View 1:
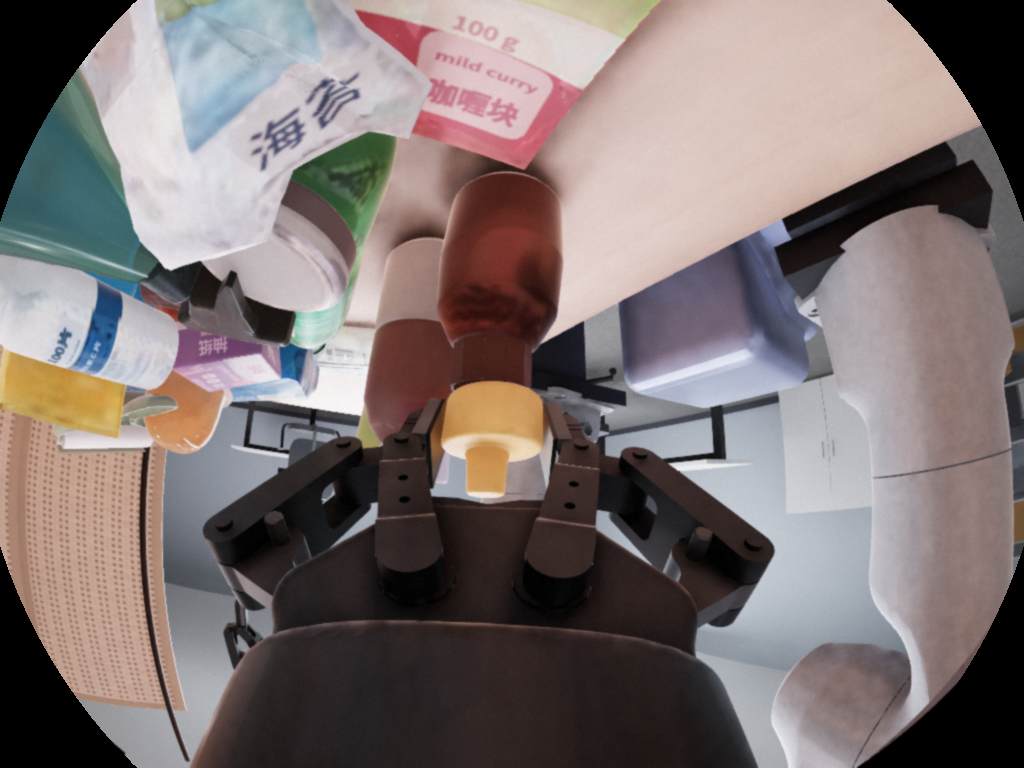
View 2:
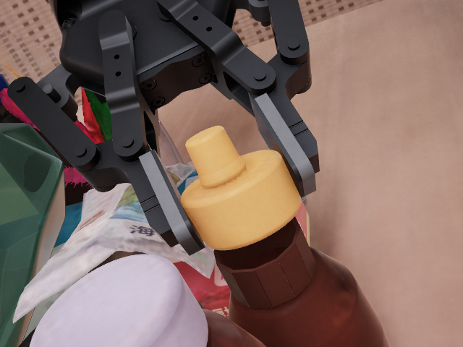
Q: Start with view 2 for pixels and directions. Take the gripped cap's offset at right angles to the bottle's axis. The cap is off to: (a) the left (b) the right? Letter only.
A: b
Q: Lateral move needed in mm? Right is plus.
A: -2 mm
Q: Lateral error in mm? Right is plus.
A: 2 mm
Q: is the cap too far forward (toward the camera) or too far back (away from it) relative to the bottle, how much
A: too far back, 3 mm
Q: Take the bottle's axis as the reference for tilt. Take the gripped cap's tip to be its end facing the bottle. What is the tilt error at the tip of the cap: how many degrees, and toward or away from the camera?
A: 12° toward the camera
